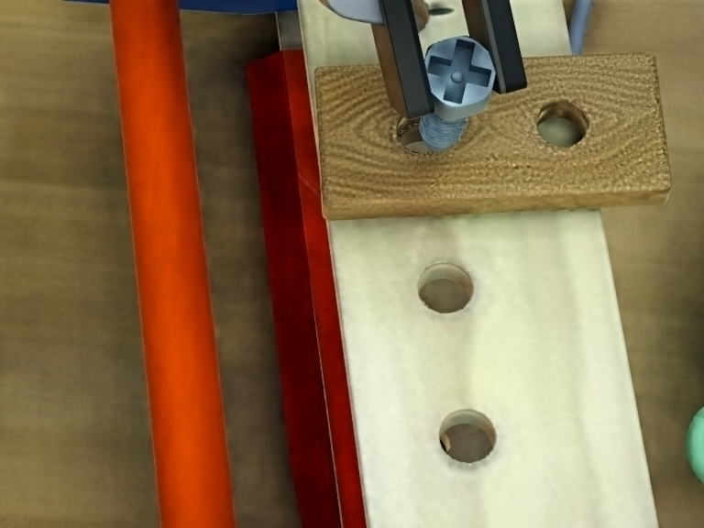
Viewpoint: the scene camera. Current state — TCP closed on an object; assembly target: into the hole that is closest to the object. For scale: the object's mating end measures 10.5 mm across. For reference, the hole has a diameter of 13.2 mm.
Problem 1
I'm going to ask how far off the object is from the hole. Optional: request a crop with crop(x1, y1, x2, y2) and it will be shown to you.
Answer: crop(360, 40, 560, 240)
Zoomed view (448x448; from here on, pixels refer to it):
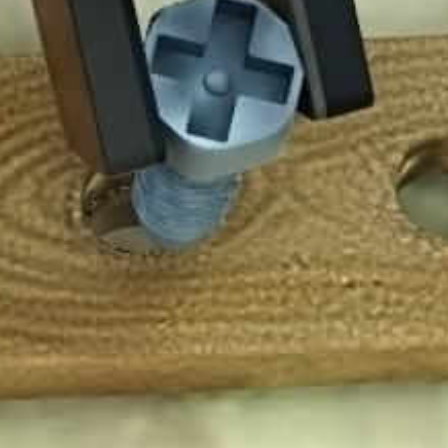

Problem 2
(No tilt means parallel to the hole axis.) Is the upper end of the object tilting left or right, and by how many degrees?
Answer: Right, 3 degrees

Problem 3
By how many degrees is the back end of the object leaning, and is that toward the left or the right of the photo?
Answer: 3°, toward the right.

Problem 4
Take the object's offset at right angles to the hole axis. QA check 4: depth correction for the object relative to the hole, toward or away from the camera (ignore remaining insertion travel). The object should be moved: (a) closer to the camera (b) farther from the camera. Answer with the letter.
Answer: b

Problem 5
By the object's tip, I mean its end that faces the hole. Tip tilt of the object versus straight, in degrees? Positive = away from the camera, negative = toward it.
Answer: +10°

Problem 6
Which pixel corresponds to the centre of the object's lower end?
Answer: (174, 217)

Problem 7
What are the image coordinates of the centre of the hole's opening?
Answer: (138, 198)

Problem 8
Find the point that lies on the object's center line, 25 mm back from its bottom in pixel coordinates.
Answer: (196, 149)

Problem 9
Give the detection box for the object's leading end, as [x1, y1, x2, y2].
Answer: [138, 182, 211, 252]

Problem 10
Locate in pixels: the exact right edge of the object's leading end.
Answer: (211, 221)

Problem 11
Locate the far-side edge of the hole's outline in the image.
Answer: (143, 147)

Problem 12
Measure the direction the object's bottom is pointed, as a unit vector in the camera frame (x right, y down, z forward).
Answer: [-0.06, 0.24, 0.97]

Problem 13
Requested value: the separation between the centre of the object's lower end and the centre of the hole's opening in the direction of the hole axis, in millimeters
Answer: 4.6

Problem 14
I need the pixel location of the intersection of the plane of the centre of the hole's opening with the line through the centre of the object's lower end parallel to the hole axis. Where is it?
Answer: (172, 235)
